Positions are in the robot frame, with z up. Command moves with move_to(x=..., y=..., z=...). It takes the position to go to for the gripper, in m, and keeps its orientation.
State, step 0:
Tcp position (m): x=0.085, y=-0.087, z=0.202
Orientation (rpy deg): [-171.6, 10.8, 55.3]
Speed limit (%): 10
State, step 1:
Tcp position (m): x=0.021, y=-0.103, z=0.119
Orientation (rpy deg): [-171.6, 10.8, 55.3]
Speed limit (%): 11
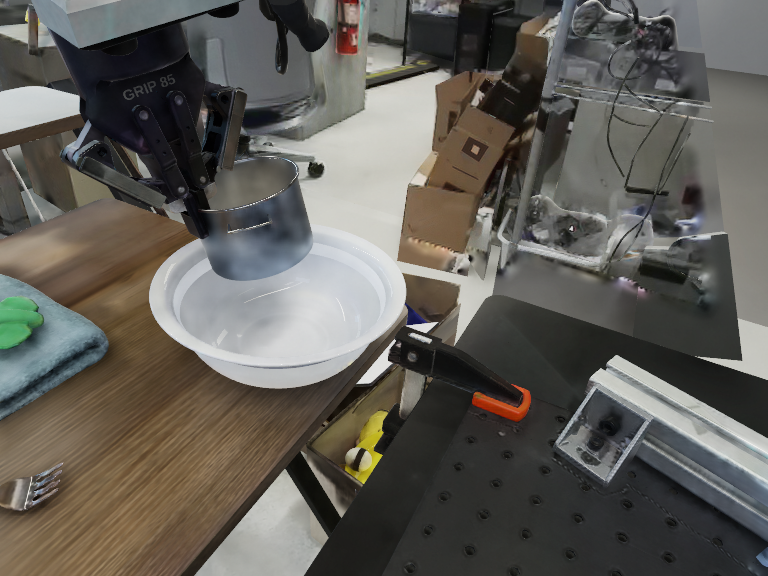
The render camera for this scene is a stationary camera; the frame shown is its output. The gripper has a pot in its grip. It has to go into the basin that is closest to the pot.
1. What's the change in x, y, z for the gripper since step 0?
x=-0.064, y=-0.016, z=-0.083

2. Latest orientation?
[-171.6, 10.8, 55.3]
